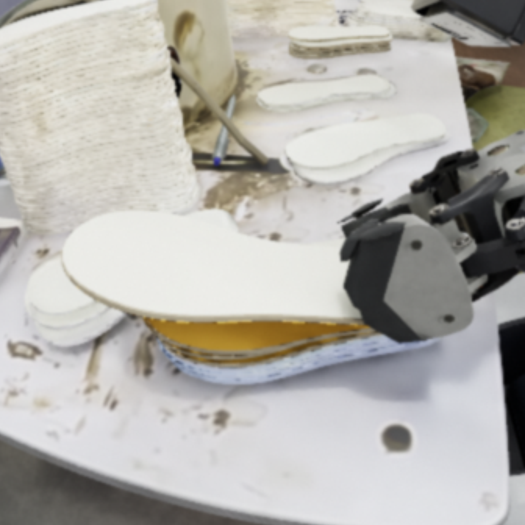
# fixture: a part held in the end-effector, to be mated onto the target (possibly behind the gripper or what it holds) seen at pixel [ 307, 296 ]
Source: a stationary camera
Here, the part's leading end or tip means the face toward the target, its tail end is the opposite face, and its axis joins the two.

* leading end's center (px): [249, 279]
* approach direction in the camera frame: [-0.02, 0.76, 0.64]
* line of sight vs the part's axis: 48°
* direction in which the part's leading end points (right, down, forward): [-0.24, 0.84, 0.49]
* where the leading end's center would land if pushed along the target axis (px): [258, 317]
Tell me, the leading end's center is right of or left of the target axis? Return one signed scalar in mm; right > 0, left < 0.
-29.1
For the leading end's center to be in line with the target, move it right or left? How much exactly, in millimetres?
29.1 mm right
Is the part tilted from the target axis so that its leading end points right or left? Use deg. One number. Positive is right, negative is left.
-15
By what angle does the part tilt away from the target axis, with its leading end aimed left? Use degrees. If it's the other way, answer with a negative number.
15
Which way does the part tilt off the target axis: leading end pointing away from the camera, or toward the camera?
toward
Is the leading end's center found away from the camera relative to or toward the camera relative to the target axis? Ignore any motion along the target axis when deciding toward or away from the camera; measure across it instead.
toward
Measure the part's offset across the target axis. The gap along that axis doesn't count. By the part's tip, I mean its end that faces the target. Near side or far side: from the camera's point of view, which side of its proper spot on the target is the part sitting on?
Near side
